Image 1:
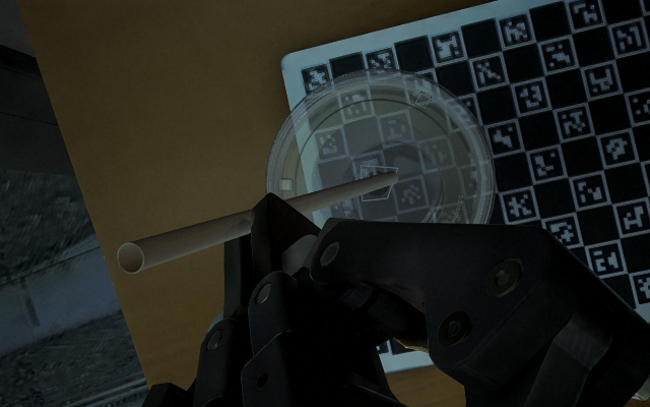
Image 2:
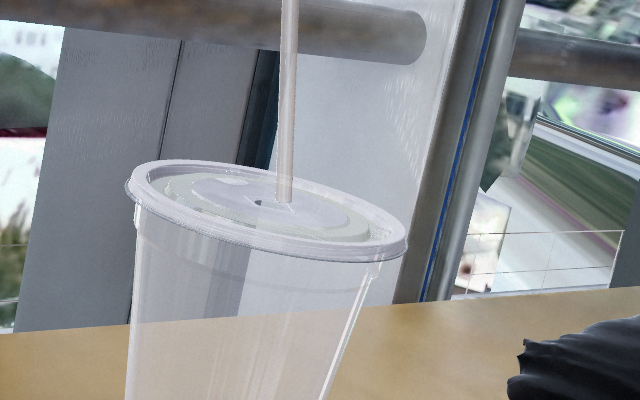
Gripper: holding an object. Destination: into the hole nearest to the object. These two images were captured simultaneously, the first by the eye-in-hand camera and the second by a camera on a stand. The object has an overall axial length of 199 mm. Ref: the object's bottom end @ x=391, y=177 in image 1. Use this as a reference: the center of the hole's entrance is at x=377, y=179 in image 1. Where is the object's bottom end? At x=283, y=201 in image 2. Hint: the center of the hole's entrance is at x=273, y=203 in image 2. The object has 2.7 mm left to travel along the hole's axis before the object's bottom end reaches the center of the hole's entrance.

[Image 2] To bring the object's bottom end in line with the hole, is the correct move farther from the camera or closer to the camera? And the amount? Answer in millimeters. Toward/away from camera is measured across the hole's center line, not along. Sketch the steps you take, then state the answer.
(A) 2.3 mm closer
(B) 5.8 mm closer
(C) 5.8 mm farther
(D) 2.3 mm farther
Leading end at x=283, y=201, hole at x=273, y=203
Gap along the axis ≈ 2.7 mm
Pushed straight in, it lands at x=281, y=209
Its miss has a component of 3.8 px closer to the camera
Scale that way ≈ 0.66 px/mm
Offset = 3.8 / 0.66 = 5.8 mm
=> C
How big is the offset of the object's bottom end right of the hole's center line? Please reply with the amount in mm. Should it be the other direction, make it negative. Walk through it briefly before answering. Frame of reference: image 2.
Leading end at x=283, y=201, hole at x=273, y=203
Gap along the axis ≈ 2.7 mm
Pushed straight in, it lands at x=281, y=209
Its miss has a component of 8.9 px right
Scale that way ≈ 2.84 px/mm
Offset = 8.9 / 2.84 = 3.1 mm
=> 3.1
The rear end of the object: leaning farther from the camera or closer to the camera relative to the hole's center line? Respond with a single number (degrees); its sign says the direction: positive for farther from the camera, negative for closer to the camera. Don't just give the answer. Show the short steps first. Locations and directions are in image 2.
If it were straight, the object would be seen about 77° from end-on
It's seen about 84° from end-on
Its rear end leans 84 - 77 = 7° farther from the camera, so its leading end points closer to the camera
=> 7
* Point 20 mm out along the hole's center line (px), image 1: x=372, y=178
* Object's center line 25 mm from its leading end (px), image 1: x=376, y=182
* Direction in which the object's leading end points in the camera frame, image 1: [0.33, -0.11, 0.94]
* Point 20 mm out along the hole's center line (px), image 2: x=285, y=149
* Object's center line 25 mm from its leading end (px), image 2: x=286, y=130
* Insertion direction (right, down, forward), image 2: [-0.21, 0.95, 0.22]
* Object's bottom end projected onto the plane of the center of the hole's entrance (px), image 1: x=392, y=177
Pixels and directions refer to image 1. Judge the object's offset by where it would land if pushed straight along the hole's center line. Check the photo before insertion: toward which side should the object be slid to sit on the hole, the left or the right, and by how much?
The left, 6.5 mm
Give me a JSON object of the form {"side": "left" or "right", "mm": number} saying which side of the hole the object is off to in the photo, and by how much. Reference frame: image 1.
{"side": "right", "mm": 6.5}
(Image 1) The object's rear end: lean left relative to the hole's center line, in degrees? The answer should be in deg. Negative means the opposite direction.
10
